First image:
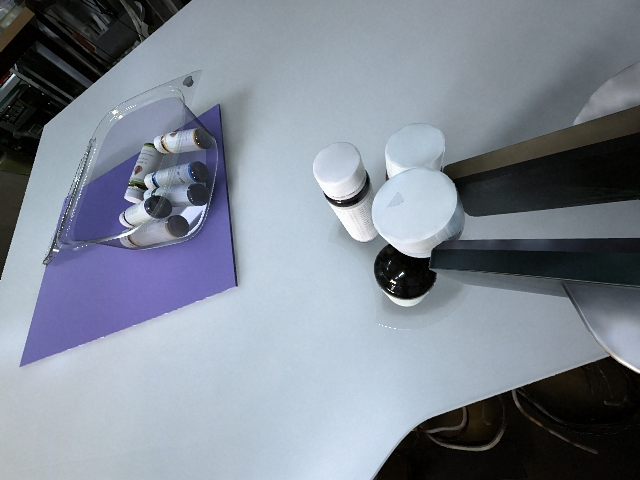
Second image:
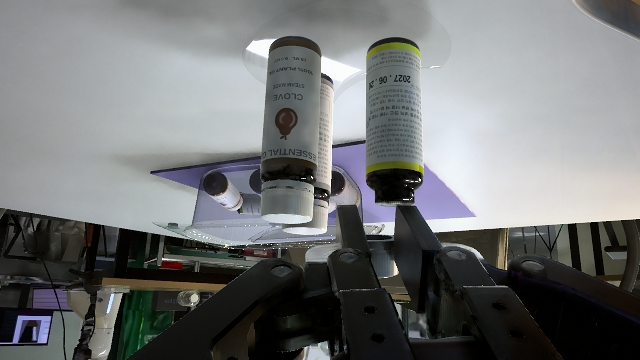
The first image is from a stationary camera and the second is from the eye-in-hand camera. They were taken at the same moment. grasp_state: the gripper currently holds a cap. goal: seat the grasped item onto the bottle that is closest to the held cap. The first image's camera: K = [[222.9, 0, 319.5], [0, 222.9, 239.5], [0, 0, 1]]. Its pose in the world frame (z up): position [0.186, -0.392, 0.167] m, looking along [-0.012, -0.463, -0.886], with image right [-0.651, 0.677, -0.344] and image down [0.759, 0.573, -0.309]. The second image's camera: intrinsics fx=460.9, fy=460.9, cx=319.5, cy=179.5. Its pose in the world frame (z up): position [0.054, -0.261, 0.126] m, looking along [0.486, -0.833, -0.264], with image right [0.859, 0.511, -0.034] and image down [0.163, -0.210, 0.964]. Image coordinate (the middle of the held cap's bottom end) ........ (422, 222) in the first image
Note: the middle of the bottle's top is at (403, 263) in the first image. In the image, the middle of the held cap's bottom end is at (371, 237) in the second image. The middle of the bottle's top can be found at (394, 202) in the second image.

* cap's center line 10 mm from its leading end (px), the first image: (413, 209)
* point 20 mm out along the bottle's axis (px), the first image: (402, 247)
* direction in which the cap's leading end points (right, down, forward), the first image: [0.59, 0.30, 0.75]
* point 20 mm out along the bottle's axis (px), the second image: (395, 252)
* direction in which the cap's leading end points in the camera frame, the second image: [0.00, -1.00, -0.01]
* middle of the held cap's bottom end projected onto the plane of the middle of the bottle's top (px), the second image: (371, 199)
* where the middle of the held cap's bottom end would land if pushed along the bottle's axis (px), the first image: (419, 238)

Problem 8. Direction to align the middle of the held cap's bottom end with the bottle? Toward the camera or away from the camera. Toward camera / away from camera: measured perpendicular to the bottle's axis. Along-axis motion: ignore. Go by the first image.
toward

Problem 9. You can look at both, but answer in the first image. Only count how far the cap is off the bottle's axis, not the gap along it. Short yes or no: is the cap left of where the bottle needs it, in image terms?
No

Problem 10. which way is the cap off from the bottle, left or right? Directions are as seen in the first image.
right

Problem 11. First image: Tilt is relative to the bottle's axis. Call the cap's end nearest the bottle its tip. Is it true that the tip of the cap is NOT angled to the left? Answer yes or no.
yes

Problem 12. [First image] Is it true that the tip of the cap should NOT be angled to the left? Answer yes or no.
no

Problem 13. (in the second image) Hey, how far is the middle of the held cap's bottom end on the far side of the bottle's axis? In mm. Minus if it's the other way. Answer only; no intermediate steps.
-5.6

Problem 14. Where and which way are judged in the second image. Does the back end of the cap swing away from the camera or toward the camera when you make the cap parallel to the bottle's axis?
toward
